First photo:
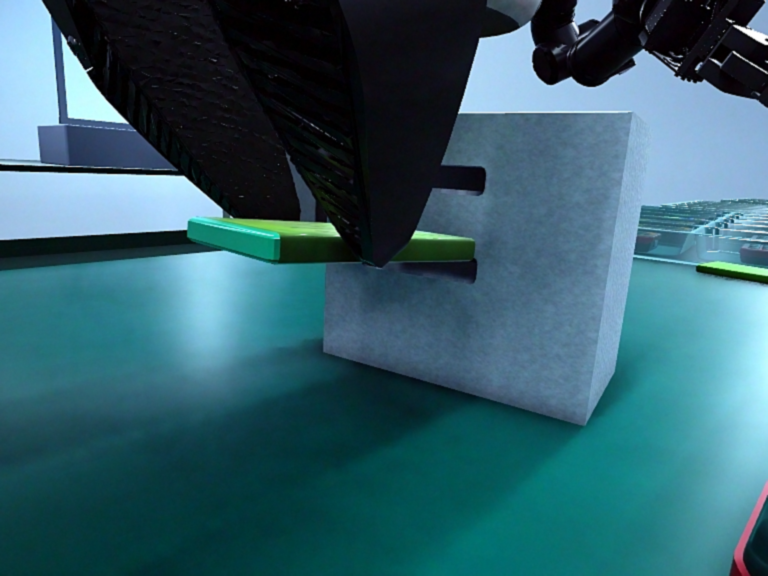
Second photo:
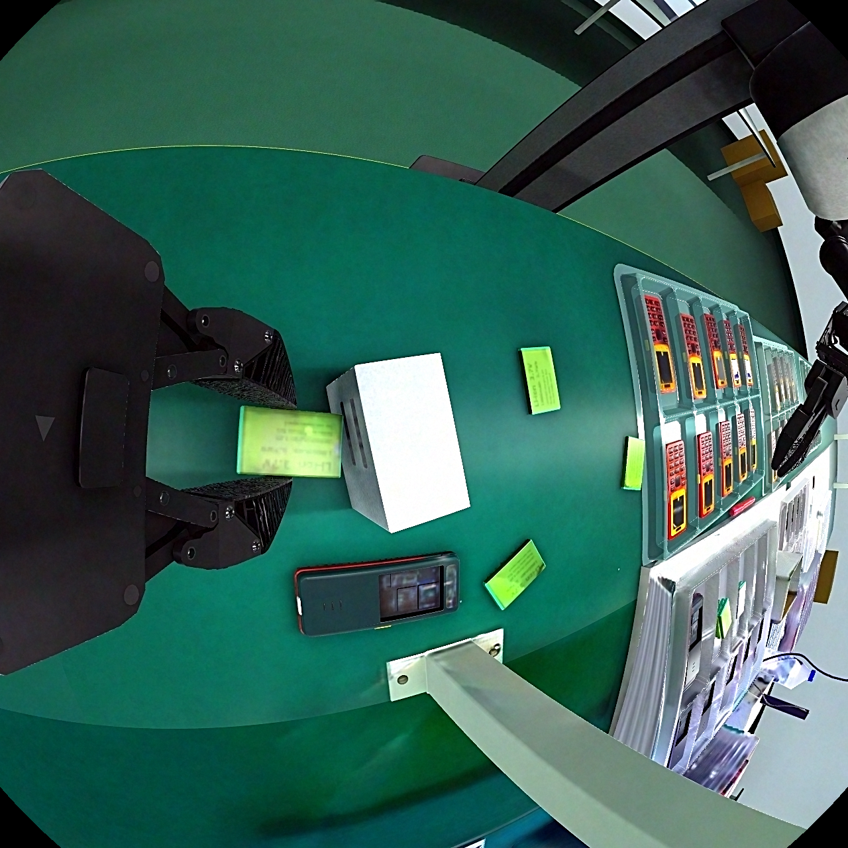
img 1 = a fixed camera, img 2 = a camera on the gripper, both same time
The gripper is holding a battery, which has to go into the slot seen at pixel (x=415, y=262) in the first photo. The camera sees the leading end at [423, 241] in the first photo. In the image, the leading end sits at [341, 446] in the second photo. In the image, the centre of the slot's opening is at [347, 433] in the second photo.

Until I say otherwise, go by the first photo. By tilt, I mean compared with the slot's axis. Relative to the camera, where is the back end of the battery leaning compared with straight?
Away from the camera

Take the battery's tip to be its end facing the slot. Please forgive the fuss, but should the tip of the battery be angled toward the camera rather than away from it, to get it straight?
No

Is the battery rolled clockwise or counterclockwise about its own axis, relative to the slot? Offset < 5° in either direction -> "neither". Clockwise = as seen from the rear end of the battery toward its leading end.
neither

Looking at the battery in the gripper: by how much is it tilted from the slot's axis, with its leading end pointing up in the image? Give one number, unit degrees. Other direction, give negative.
-9

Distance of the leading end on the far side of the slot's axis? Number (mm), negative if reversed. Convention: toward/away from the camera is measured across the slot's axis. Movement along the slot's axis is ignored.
-7.6

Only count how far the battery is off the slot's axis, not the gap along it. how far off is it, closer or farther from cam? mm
closer, 7.6 mm

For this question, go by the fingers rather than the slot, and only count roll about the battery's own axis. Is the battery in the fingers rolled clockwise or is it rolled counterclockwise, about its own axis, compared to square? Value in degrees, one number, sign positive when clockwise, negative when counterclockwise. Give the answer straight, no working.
-1
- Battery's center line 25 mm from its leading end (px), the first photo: [349, 240]
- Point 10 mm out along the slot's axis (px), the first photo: [397, 266]
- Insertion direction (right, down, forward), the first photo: [0.53, -0.16, 0.83]
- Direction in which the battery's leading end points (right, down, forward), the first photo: [0.73, -0.05, 0.68]
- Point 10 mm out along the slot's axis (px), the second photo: [330, 437]
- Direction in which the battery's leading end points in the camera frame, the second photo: [0.88, 0.08, 0.48]
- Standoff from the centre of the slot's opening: 6.8 mm
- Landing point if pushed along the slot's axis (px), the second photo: [352, 443]
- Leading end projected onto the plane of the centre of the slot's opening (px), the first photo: [435, 239]

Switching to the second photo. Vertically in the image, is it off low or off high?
Low

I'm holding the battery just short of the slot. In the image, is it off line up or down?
down

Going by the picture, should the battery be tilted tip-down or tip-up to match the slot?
tip-up
